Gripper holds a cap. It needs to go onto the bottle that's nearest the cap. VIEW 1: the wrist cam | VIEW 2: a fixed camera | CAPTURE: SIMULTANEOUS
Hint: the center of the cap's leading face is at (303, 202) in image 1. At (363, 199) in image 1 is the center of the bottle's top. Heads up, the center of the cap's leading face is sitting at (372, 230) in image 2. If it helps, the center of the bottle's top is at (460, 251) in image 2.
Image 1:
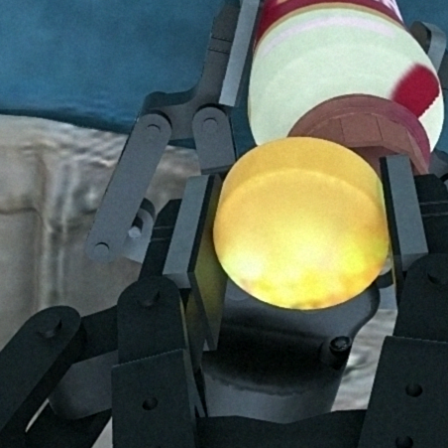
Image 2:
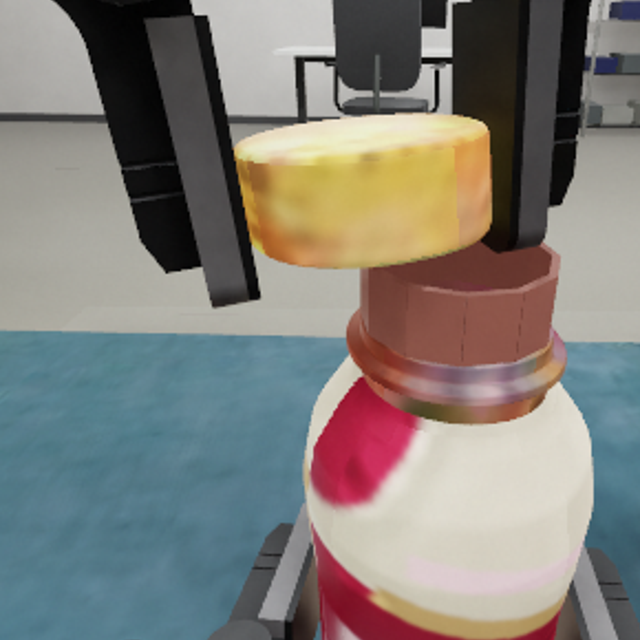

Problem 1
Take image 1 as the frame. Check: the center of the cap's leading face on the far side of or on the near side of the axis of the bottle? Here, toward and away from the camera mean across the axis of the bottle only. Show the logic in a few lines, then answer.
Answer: Image 1: leading end at (303, 202), bottle at (363, 199)
Image 2: leading end at (372, 230), bottle at (460, 251)
Let g be the gap along the axis, d the offset away from image 1's camera, and s the offset to the right in image 1
s ≈ -14.0 mm
In image 1 it looks -1.9 mm out along the axis: 0.6 g + 0.8 d + 0.05 s = -1.9
In image 2 it looks 2.6 mm out along the axis: 0.93 g - 0.34 d + 0.16 s = 2.6
Solving: g = 3.7 mm, d = -4.2 mm
Final answer: Near side
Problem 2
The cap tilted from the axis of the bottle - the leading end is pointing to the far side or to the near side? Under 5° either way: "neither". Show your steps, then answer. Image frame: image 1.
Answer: Leading end at (303, 202)
10 mm back along its center line: (302, 228)
If it were straight, that would be at (306, 228)
The difference has a component of 1.0 px to the near side
At about 3.52 px/mm, that's 1.0 / 3.52 = 0.3 mm
Its rear end leans asin(0.3 / 10) = 2° that way, so its leading end points to the far side
Final answer: neither
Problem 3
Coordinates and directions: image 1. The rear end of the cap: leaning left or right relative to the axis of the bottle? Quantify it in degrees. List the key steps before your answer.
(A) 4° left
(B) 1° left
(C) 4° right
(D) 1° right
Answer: Leading end at (303, 202)
10 mm back along its center line: (302, 228)
If it were straight, that would be at (306, 228)
The difference has a component of 3.2 px left
At about 4.45 px/mm, that's 3.2 / 4.45 = 0.7 mm
Its rear end leans asin(0.7 / 10) = 4° that way, so its leading end points right
Final answer: A
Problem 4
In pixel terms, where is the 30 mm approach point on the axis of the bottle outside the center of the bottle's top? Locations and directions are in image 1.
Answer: (380, 285)
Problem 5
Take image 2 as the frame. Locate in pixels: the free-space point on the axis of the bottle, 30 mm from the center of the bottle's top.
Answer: (472, 59)
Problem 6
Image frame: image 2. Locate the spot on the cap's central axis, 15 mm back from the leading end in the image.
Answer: (364, 137)
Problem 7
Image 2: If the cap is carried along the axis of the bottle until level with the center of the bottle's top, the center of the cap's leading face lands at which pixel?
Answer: (372, 251)
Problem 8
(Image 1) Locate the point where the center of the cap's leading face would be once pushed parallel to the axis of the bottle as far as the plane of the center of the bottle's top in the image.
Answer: (303, 193)
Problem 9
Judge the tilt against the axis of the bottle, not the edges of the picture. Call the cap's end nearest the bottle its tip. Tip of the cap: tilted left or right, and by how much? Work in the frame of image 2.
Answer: Right by 4°
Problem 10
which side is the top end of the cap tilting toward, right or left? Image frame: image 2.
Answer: left
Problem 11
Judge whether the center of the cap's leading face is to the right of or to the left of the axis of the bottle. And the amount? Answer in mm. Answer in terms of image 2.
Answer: Left, 14.6 mm
